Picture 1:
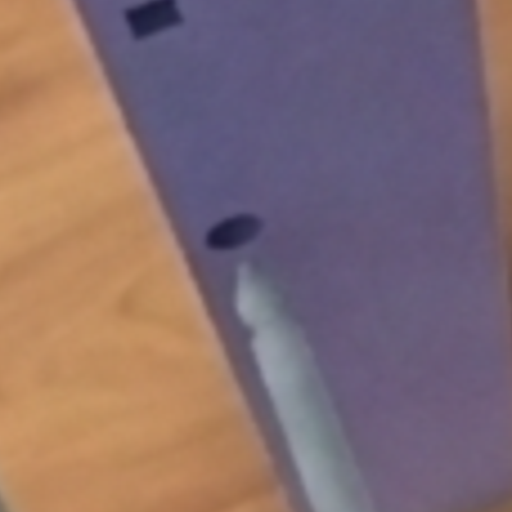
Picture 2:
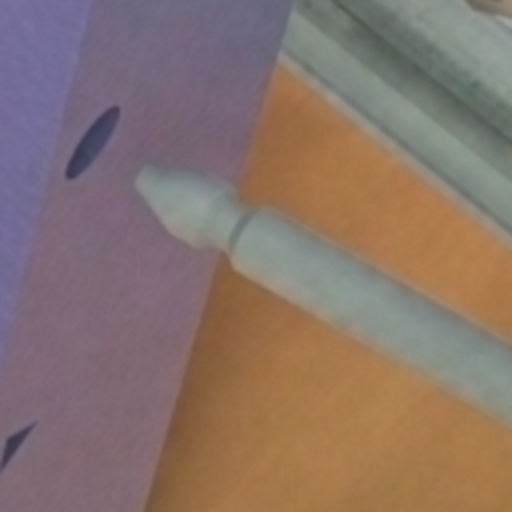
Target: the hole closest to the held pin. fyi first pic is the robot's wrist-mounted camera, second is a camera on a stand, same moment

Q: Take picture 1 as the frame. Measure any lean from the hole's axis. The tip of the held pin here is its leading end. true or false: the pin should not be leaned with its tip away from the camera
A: true
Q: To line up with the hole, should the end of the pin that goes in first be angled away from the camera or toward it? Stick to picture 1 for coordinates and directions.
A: toward
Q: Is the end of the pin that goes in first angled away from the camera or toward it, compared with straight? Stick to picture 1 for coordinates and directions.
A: away
